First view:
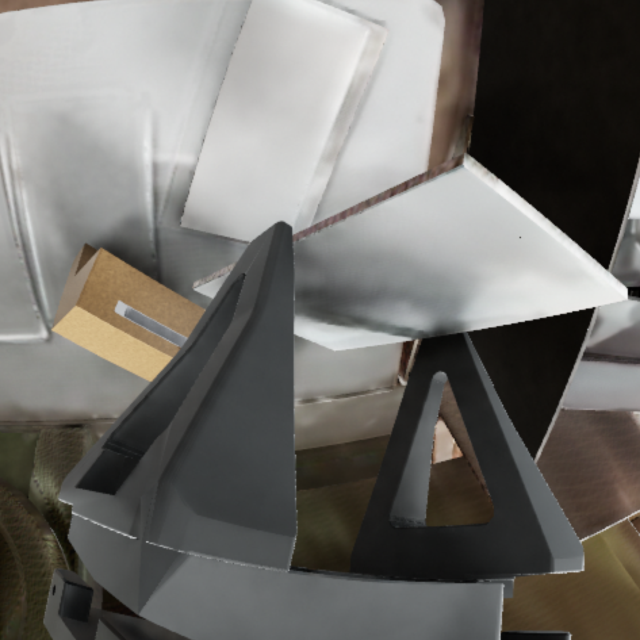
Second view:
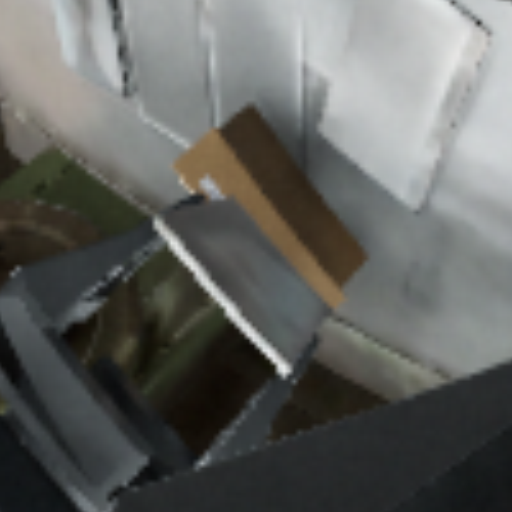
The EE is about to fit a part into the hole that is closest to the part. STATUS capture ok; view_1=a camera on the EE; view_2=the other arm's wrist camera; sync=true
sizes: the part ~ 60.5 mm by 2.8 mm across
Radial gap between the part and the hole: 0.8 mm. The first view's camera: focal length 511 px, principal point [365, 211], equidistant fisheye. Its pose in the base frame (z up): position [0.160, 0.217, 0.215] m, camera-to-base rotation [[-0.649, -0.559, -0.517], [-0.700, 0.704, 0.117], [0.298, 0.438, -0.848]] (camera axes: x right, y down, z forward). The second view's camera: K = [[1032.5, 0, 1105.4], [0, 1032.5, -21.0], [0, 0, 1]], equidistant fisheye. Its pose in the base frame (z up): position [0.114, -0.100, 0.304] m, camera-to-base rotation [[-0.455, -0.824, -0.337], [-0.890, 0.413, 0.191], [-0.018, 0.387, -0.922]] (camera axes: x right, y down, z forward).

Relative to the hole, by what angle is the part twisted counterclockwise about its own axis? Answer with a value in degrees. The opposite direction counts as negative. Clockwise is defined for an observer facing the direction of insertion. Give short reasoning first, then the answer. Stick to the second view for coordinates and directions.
Across its leading end, its midline runs from [231, 197] to [330, 311]
Matched to the hole, that would run from [234, 195] to [327, 313]
So it's rolled about 3° counterclockwise
Final answer: 3
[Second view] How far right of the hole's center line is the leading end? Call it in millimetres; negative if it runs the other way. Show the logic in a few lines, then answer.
Leading end at [279, 255], hole at [253, 245]
Gap along the axis ≈ 36.1 mm
Pushed straight in, it lands at [273, 253]
Its miss has a component of 21.3 px right
Scale that way ≈ 2.16 px/mm
Offset = 21.3 / 2.16 = 9.9 mm
Final answer: 9.9
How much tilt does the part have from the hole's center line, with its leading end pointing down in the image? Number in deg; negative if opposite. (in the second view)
-7
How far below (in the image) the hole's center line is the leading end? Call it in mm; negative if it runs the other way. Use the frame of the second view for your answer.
1.8
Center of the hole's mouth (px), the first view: [193, 347]
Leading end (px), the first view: [269, 319]
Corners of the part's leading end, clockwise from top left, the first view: [195, 281], [336, 343], [335, 350], [192, 289]
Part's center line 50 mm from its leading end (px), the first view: [357, 298]
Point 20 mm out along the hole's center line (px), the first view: [221, 334]
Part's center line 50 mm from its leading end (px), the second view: [257, 270]
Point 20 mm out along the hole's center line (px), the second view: [255, 245]
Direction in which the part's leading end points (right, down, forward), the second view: [-0.58, 0.14, 0.80]
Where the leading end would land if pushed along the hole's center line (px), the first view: [214, 345]
